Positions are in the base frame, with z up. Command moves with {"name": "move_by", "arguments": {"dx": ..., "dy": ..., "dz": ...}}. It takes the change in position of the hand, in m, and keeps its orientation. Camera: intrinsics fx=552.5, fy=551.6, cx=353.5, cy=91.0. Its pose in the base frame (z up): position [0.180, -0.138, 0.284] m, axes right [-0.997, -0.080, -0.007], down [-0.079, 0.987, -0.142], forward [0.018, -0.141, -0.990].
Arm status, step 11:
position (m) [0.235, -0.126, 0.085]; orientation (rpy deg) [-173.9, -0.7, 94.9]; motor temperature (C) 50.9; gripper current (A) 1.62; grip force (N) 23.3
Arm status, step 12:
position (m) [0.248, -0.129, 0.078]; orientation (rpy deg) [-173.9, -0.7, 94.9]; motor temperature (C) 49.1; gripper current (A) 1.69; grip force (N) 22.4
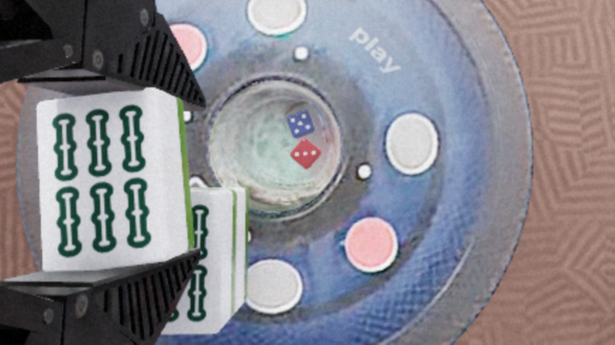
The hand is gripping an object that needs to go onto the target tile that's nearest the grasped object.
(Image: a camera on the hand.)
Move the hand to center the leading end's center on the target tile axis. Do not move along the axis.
{"name": "move_by", "arguments": {"dx": -0.008, "dy": 0.029, "dz": 0.000}}
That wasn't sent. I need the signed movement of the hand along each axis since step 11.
[0.013, -0.003, -0.007]
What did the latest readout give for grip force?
22.4 N
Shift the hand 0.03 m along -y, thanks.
{"name": "move_by", "arguments": {"dx": 0.000, "dy": -0.030, "dz": 0.000}}
